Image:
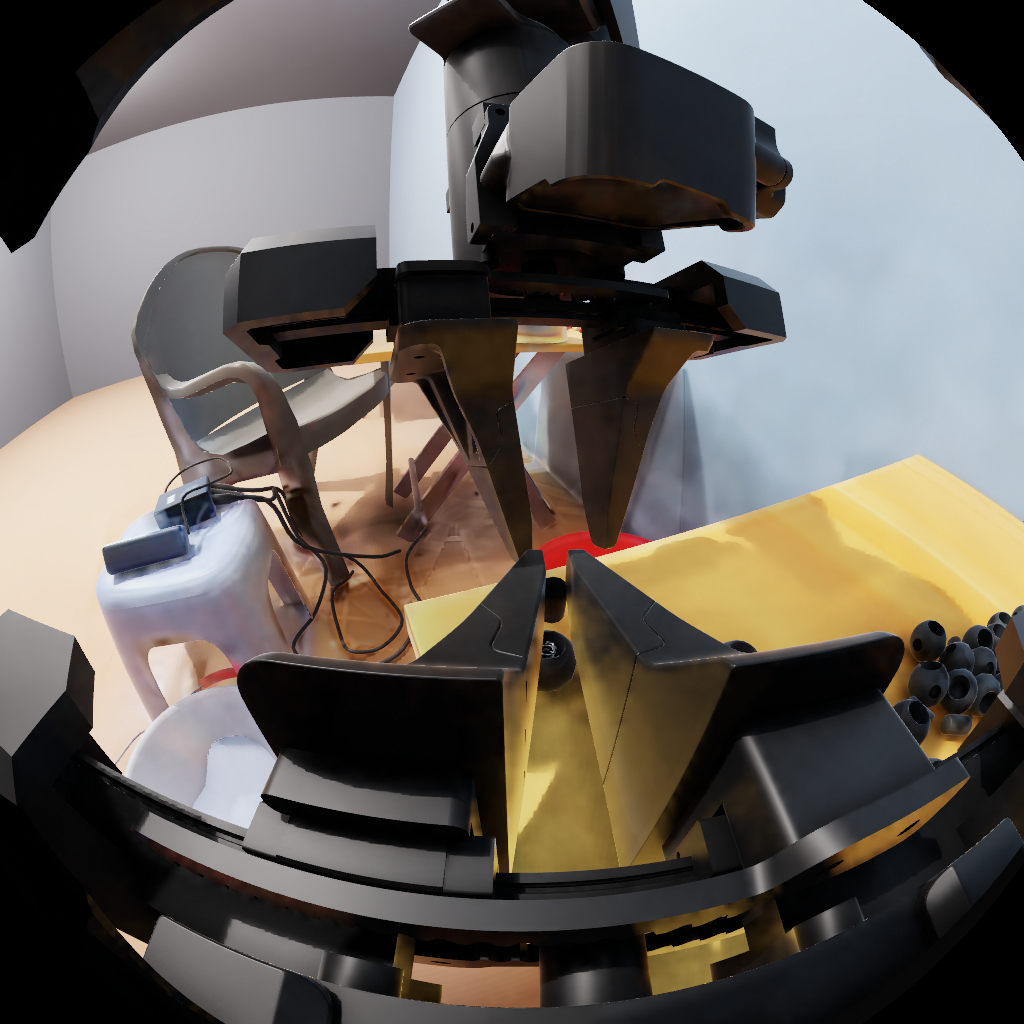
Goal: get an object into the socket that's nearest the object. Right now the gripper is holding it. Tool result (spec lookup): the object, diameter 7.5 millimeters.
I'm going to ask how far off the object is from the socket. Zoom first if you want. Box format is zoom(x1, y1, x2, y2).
zoom(470, 530, 620, 680)
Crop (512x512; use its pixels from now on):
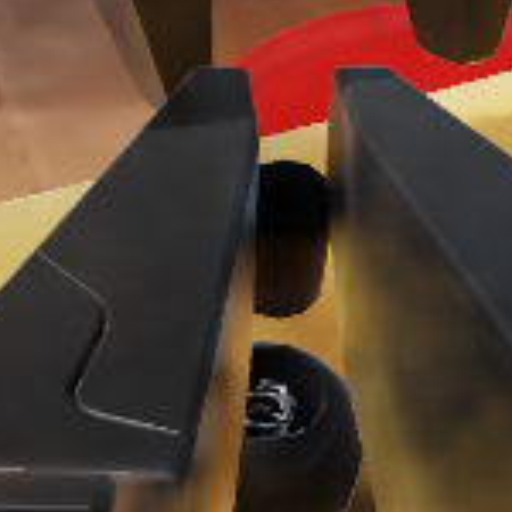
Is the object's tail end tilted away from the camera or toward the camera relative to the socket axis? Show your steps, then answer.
Leading end at (276, 281)
10 mm back along its center line: (284, 215)
If it were straight, that would be at (288, 192)
The difference has a component of 20.4 px toward the camera
At about 8.48 px/mm, that's 20.4 / 8.48 = 2.4 mm
Its tail end leans asin(2.4 / 10) = 14° that way, so its leading end points away from the camera
So: toward
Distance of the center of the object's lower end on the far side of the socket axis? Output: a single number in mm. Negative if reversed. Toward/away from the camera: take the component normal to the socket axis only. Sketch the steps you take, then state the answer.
Leading end at (276, 281), socket at (267, 391)
Gap along the axis ≈ 3.3 mm
Pushed straight in, it lands at (273, 309)
Its miss has a component of 81.7 px away from the camera
Scale that way ≈ 8.86 px/mm
Offset = 81.7 / 8.86 = 9.2 mm
So: 9.2
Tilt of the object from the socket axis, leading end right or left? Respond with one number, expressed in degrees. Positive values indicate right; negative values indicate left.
0
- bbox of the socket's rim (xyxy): [210, 349, 323, 435]
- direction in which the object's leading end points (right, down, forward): [0.01, 0.70, 0.71]
